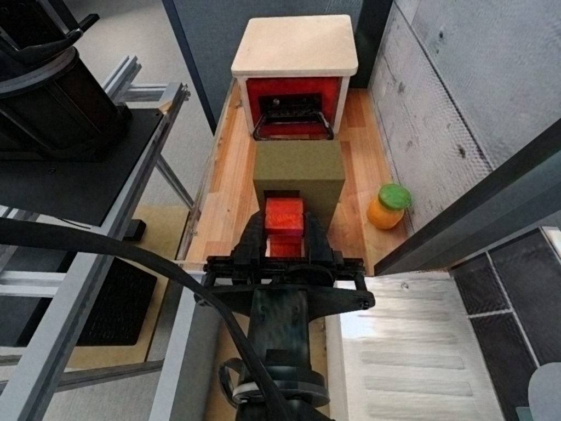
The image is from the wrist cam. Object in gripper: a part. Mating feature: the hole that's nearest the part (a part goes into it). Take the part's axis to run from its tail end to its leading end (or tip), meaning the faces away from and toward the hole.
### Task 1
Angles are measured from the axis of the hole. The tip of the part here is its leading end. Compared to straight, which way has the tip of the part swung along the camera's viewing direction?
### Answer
Away from the camera

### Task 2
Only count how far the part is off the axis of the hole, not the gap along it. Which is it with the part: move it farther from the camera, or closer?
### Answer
Move it closer to the camera, 3 mm.

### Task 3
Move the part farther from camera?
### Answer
No

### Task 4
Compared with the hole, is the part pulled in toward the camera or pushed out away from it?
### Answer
Pushed out

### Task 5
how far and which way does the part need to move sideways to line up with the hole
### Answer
3 mm left

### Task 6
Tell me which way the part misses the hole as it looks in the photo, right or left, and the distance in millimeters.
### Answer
Right, 3 millimeters
